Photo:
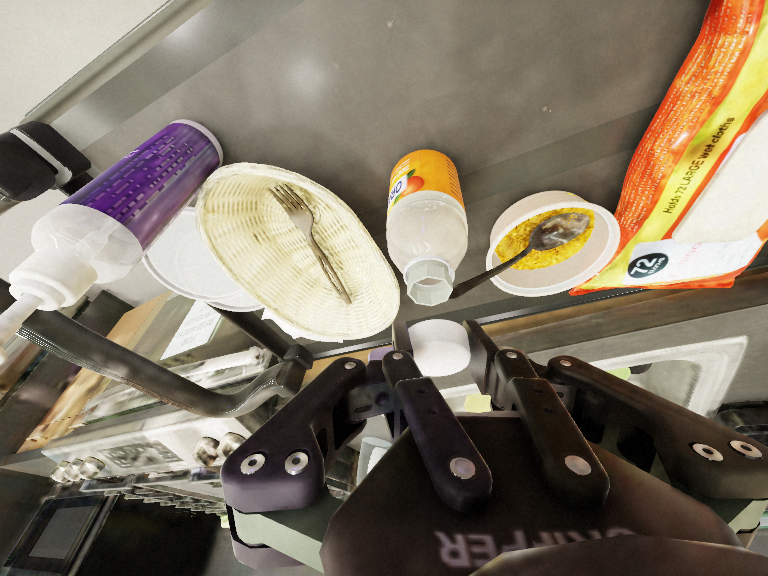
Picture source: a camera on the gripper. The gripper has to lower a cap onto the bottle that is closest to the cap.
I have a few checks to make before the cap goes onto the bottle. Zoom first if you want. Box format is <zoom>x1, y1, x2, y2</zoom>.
<zoom>360, 230, 500, 370</zoom>
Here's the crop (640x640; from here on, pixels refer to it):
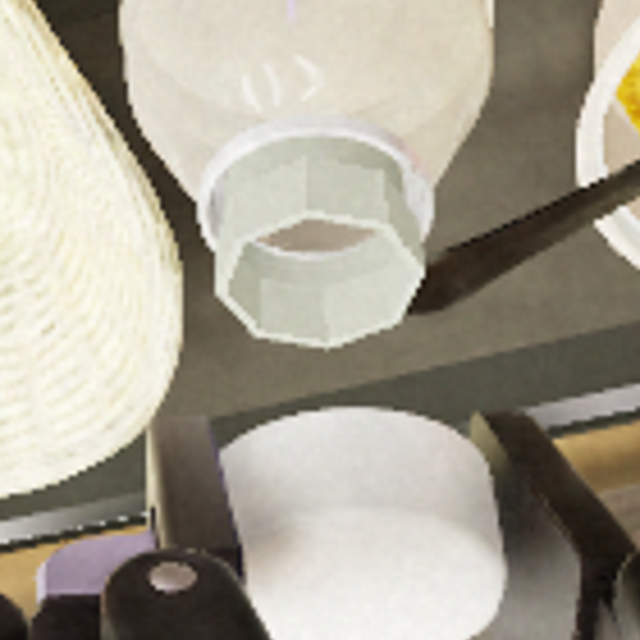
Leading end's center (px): (343, 495)
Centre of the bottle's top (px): (319, 283)
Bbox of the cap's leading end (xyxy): [198, 406, 492, 570]
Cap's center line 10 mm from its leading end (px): (350, 570)
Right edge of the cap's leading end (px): (493, 486)
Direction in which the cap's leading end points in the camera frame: [0.04, -0.73, 0.68]
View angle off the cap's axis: 57°
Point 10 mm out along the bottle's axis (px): (324, 339)
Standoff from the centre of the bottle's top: 38.5 mm
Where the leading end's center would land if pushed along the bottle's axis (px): (324, 255)

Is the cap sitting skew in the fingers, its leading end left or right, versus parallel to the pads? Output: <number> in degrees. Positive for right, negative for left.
+3

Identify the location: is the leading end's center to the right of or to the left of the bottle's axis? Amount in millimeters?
Right, 0.9 mm

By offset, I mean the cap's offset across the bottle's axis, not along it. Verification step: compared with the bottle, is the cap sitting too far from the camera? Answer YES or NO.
NO

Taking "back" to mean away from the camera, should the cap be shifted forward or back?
back
